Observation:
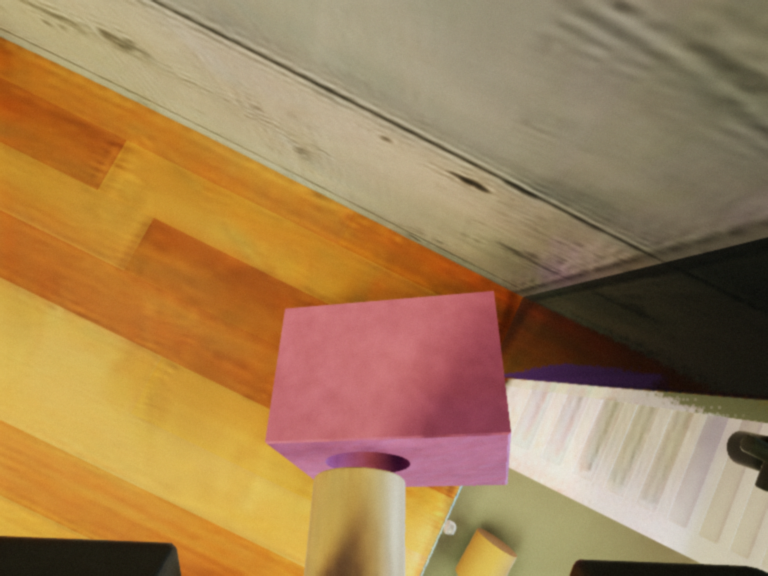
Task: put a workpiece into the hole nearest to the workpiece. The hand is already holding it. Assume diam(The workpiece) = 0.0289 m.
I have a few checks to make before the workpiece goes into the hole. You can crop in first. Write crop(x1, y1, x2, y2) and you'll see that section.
crop(180, 306, 450, 576)
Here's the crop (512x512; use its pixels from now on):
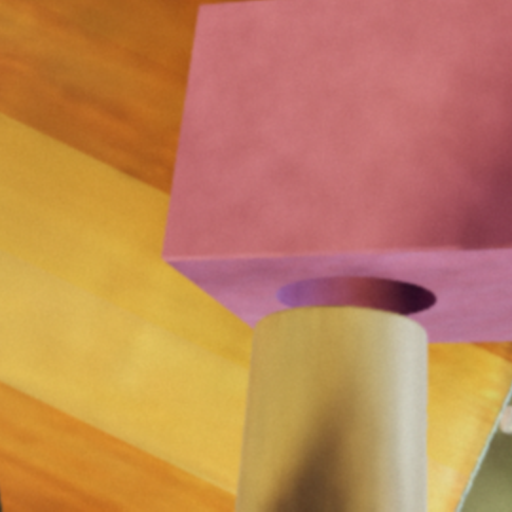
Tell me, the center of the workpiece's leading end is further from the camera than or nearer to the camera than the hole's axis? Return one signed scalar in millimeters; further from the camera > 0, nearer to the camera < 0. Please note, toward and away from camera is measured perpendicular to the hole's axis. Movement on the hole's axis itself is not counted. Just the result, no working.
-18.1
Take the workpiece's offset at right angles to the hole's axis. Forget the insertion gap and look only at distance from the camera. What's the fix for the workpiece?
Move it away from the camera.
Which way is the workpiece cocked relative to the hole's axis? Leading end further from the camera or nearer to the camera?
Further
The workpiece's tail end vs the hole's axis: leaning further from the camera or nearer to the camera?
Nearer
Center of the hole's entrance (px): [356, 298]
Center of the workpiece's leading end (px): [340, 329]
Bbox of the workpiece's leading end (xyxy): [254, 303, 426, 352]
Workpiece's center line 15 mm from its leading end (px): [335, 428]
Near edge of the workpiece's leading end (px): [341, 303]
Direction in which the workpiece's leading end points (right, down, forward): [0.02, -0.80, 0.59]
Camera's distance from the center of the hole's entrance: 18.9 cm
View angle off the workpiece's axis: 75°
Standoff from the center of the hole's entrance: 9.7 mm
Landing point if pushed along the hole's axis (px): [343, 271]
